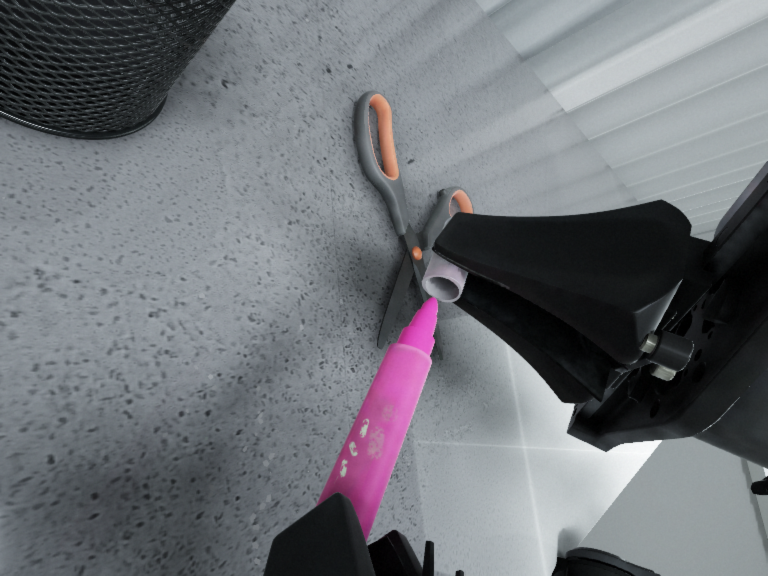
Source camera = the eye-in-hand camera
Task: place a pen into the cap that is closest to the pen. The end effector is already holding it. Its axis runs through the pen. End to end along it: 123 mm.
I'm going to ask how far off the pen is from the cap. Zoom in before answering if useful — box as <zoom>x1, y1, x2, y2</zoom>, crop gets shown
<zoom>370, 260, 480, 370</zoom>
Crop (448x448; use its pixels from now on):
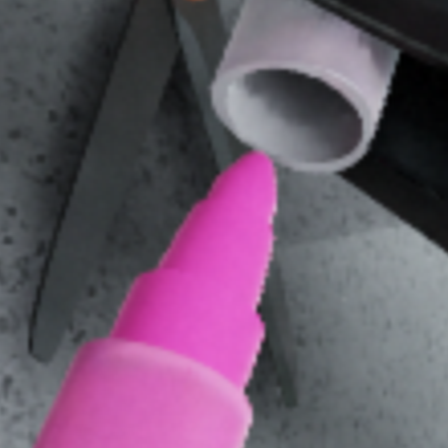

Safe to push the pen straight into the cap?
Yes. It's lined up and straight, so guide it straight in.
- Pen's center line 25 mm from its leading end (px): x=164, y=391
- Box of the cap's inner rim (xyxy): [226, 68, 363, 162]
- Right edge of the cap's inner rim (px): x=361, y=141
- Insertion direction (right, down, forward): [0.35, -0.74, 0.57]
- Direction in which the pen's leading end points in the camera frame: [0.38, -0.74, 0.55]
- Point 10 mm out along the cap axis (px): x=262, y=203
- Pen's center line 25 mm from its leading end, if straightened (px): x=173, y=391
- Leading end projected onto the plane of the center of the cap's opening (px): x=273, y=122
